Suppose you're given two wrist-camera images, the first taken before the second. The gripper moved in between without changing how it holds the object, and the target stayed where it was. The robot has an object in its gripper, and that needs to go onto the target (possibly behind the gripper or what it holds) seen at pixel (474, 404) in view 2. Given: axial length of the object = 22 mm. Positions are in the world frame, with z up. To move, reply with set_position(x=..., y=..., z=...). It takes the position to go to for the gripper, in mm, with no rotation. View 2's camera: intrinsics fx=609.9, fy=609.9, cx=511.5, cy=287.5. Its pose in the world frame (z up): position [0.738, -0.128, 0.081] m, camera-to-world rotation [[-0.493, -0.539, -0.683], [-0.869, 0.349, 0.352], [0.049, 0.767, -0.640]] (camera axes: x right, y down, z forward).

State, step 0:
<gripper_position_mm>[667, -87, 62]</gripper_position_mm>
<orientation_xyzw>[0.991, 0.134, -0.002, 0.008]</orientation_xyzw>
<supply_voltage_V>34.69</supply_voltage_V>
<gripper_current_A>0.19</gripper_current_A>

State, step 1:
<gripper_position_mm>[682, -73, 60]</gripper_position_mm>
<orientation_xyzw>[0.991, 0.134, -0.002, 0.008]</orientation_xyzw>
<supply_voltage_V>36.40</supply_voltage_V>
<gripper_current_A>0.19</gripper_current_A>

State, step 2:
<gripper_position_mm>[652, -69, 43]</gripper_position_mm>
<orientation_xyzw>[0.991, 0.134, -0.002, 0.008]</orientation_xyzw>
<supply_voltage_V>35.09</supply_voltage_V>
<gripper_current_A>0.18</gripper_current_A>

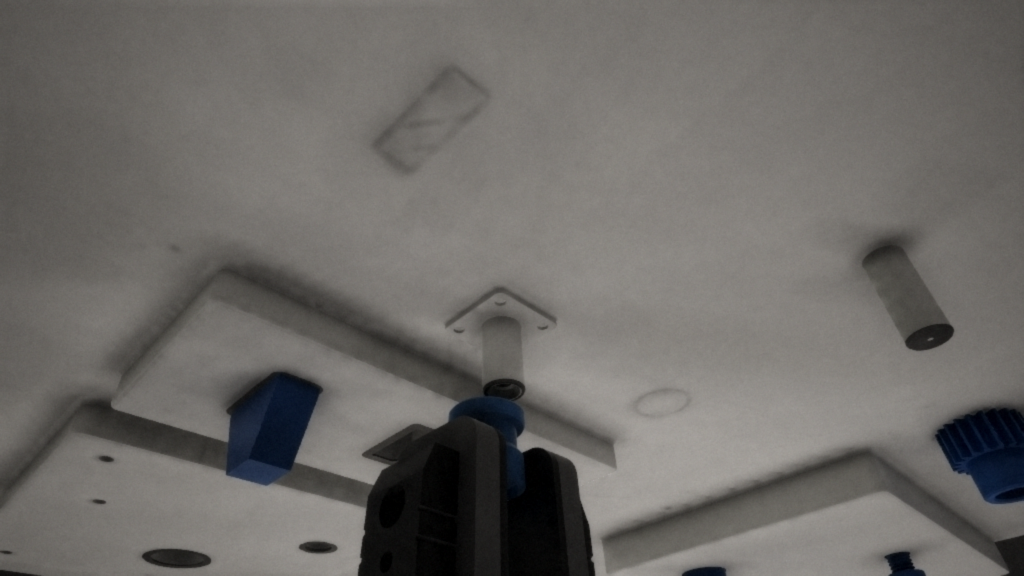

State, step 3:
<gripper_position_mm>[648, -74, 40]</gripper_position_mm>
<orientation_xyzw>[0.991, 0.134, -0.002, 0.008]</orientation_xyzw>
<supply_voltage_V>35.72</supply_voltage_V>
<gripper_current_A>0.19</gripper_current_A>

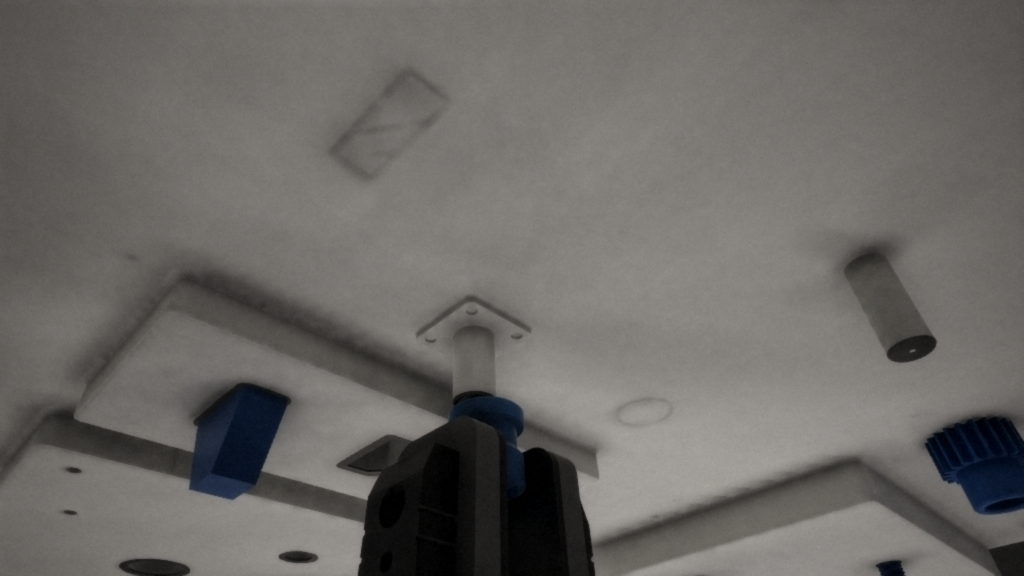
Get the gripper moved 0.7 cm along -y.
set_position(x=648, y=-81, z=40)
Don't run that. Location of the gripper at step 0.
[667, -87, 62]
